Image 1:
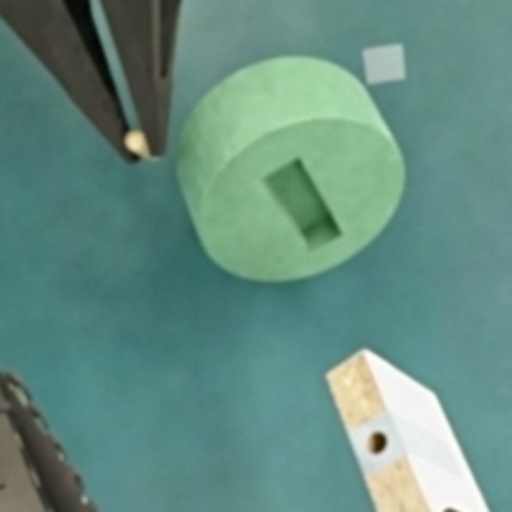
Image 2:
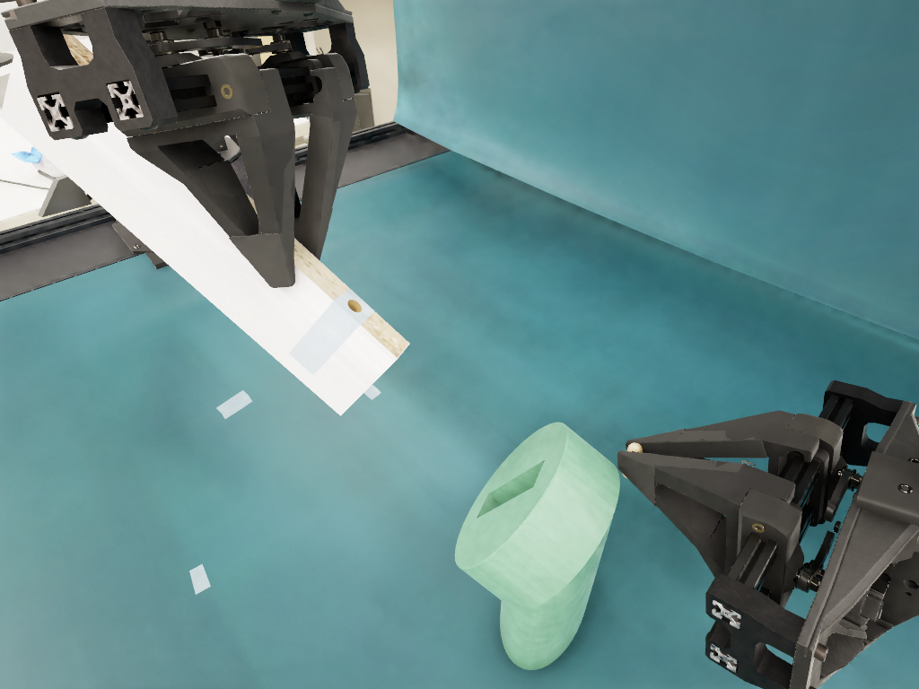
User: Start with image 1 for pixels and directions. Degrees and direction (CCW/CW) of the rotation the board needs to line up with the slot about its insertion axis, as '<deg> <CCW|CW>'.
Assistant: 13.7 CW
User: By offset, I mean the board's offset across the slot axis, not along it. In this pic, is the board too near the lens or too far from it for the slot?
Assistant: Too near
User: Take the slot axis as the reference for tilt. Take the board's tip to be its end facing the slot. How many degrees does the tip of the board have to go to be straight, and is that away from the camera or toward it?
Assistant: 4.4°, toward the camera
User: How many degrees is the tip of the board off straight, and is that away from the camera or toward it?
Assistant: 4.4°, away from the camera
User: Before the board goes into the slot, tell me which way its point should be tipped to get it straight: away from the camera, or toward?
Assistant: Toward
